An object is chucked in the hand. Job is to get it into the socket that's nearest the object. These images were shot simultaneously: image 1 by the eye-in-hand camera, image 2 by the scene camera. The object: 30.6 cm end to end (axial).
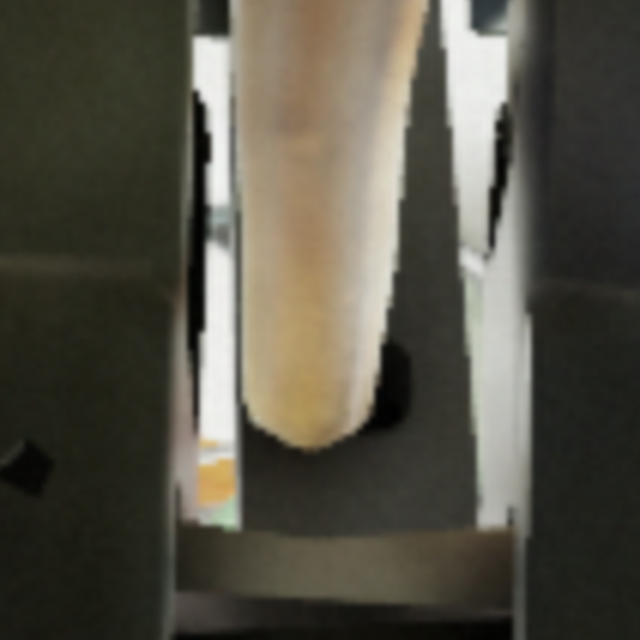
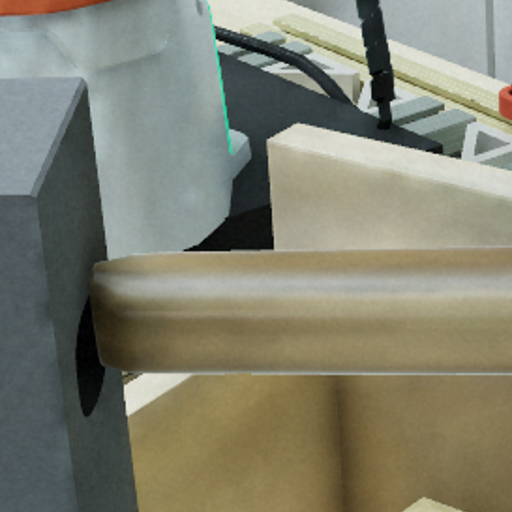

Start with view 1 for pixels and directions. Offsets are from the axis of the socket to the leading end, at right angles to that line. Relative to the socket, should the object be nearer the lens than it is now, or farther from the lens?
Farther
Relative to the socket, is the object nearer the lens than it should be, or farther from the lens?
Nearer
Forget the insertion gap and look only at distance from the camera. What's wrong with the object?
Too close to the camera.
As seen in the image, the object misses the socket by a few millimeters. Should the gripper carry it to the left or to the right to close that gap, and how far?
To the right, 4.5 mm
